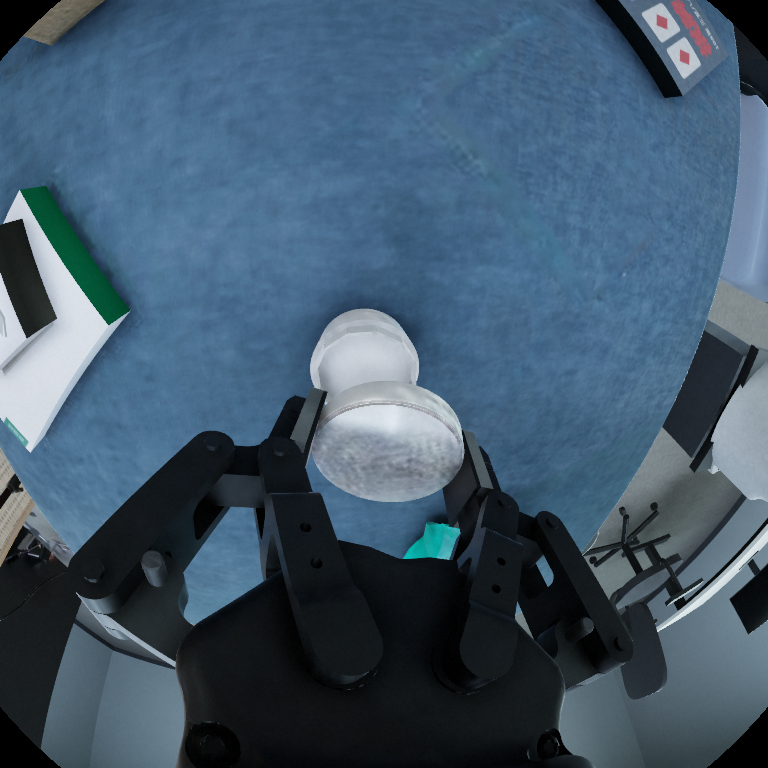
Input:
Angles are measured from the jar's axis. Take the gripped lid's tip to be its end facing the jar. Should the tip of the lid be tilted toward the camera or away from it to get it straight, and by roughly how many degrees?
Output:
Away from the camera, 5°

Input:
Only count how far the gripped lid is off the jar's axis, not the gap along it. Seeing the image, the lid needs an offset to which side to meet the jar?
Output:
The left

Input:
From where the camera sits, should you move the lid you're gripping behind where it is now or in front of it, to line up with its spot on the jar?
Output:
In front

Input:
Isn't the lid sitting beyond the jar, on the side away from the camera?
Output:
Yes

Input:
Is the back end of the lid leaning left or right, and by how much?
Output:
Left, 8°
